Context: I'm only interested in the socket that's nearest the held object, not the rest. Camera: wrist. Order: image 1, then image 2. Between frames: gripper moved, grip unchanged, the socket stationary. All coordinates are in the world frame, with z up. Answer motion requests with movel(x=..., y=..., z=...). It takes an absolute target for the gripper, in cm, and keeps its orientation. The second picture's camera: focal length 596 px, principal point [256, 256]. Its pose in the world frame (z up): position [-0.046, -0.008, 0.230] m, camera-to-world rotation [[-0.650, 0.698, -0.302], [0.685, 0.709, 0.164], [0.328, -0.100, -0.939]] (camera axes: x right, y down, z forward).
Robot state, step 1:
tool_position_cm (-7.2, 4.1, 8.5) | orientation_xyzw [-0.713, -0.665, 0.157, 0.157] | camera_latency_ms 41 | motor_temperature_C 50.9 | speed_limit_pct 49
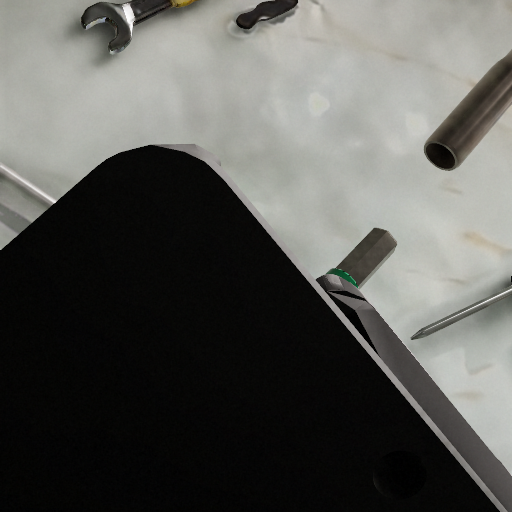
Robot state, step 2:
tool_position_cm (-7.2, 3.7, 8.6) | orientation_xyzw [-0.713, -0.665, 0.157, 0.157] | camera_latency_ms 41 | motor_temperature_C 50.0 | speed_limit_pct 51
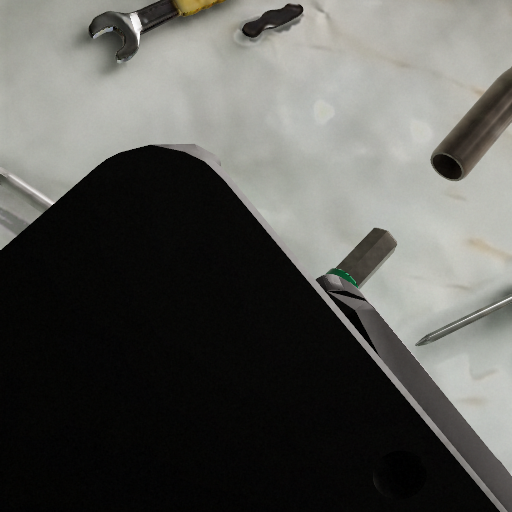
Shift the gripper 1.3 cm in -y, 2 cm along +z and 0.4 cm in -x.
movel(x=-7.6, y=2.4, z=10.6)
